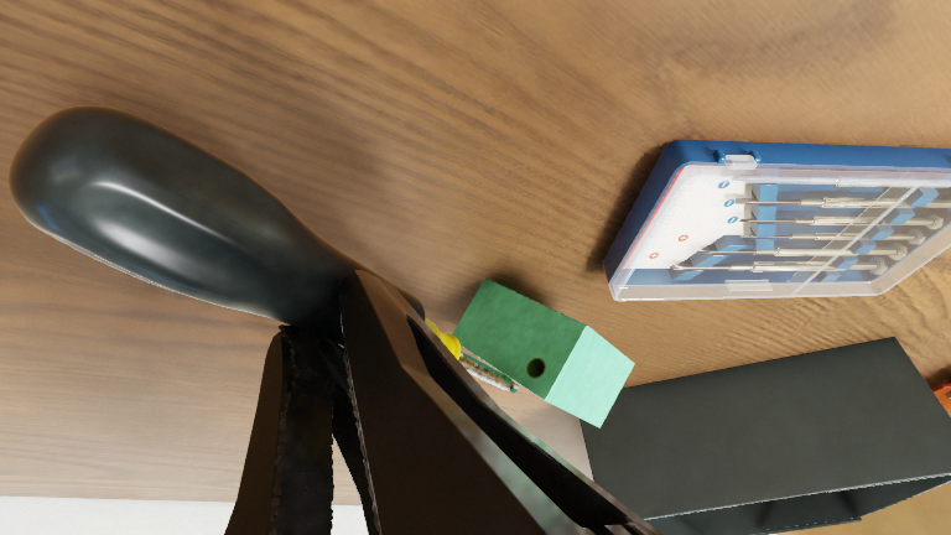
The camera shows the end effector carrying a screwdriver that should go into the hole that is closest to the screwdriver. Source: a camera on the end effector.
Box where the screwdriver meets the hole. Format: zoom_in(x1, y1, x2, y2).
zoom_in(440, 320, 570, 450)
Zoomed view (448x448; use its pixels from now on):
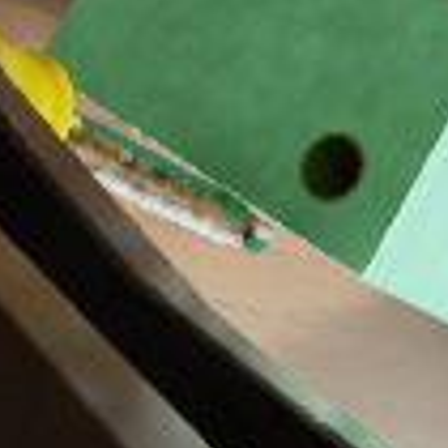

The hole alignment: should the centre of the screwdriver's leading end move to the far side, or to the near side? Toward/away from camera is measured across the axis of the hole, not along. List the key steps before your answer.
Leading end at (267, 239), hole at (332, 167)
Gap along the axis ≈ 1.8 mm
Pushed straight in, it lands at (276, 243)
Its miss has a component of 15.8 px to the far side
Scale that way ≈ 8.04 px/mm
Offset = 15.8 / 8.04 = 2.0 mm
Answer: near side

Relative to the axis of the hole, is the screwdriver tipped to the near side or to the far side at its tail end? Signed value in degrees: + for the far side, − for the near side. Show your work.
Leading end at (267, 239)
30 mm back along its center line: (125, 167)
If it were straight, that would be at (95, 155)
The difference has a component of 31.2 px to the near side
At about 8.37 px/mm, that's 31.2 / 8.37 = 3.7 mm
Its tail end leans asin(3.7 / 30) = 7° that way, so its leading end points to the far side
Answer: -7
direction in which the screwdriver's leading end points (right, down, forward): [0.49, 0.40, 0.77]
